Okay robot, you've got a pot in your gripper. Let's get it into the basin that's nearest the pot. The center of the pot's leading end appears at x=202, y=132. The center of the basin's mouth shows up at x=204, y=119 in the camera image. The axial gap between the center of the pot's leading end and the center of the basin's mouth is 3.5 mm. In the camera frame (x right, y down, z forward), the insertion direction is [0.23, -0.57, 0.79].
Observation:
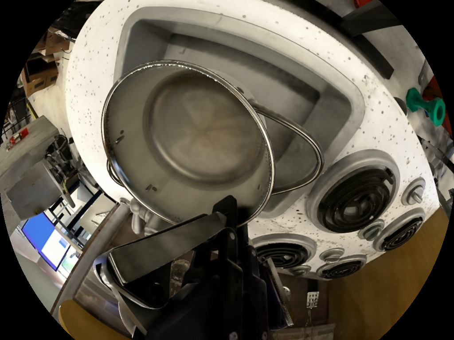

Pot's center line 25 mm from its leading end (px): x=190, y=144
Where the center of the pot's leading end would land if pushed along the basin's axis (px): x=203, y=130

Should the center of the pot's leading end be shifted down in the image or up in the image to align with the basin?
Up
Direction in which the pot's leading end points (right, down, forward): [0.24, -0.58, 0.78]
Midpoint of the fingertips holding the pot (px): x=231, y=207
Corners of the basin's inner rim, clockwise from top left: x=132, y=19, x=357, y=106, x=268, y=214, x=118, y=142
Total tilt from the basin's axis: 0.8°
